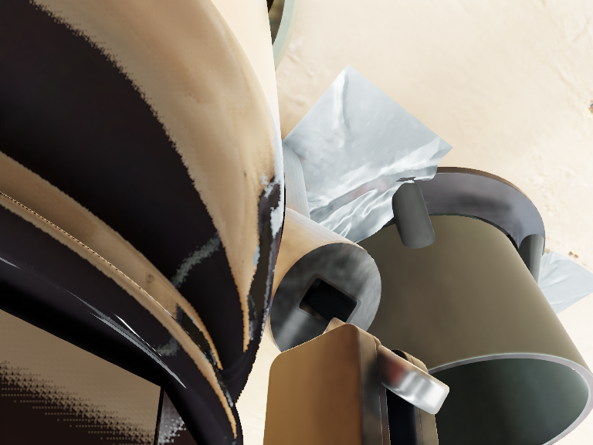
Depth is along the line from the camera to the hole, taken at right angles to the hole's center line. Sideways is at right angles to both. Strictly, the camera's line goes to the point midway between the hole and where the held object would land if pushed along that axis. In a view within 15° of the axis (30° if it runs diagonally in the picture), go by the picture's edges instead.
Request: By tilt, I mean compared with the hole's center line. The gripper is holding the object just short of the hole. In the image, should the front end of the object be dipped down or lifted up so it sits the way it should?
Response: up
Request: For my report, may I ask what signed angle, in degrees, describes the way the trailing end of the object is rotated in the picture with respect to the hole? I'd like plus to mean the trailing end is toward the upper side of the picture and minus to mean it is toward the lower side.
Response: +4.6°
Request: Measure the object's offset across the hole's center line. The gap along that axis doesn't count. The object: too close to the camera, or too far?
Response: Too close
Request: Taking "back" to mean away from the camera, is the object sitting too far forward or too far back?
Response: too far forward
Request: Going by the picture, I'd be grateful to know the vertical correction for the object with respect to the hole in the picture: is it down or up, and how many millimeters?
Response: Up, 3.5 mm
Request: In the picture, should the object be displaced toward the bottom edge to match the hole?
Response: No
